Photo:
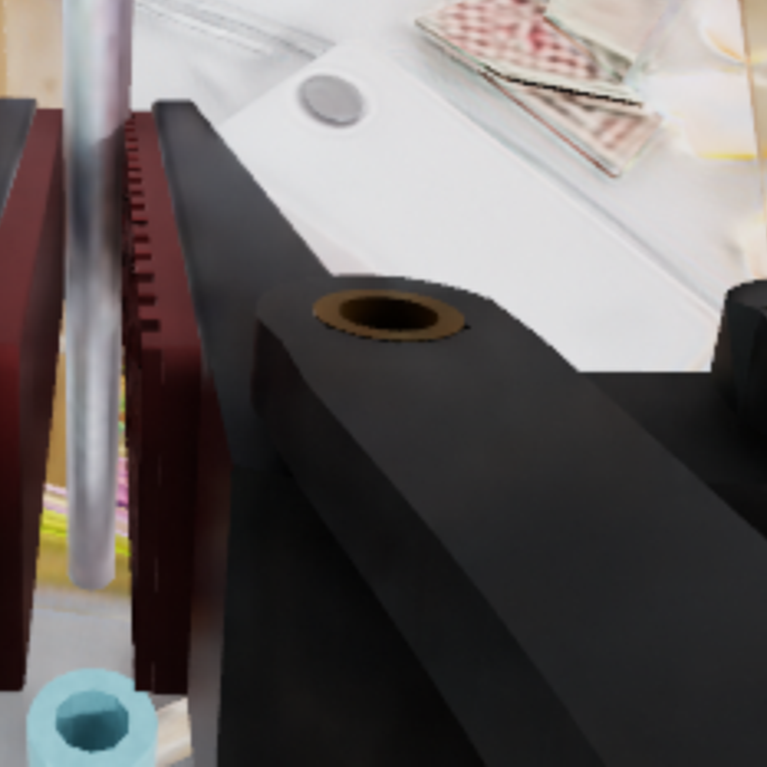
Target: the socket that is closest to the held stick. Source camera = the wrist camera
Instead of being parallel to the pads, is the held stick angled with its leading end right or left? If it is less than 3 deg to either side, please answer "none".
none

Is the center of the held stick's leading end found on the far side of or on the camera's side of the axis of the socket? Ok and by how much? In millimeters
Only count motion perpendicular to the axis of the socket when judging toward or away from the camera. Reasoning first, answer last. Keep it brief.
Leading end at [91, 571], socket at [92, 720]
Gap along the axis ≈ 26.7 mm
Pushed straight in, it lands at [91, 692]
Its miss has a component of 27.7 px away from the camera
Scale that way ≈ 5.28 px/mm
Offset = 27.7 / 5.28 = 5.2 mm
Final answer: 5.2 mm to the far side

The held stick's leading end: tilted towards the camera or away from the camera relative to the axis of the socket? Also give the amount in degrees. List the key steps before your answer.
If it were straight, the held stick would be seen about 45° from end-on
It's seen about 36° from end-on
Its tail end leans 45 - 36 = 9° towards the camera, so its leading end points away from the camera
Final answer: 9 deg away

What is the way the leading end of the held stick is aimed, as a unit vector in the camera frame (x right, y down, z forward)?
[-0.01, 0.76, 0.64]

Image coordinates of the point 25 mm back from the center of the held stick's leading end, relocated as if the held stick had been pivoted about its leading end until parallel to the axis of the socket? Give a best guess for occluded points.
[91, 438]

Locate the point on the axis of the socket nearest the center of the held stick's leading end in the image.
[92, 598]

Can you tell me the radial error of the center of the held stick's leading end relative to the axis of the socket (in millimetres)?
5.2
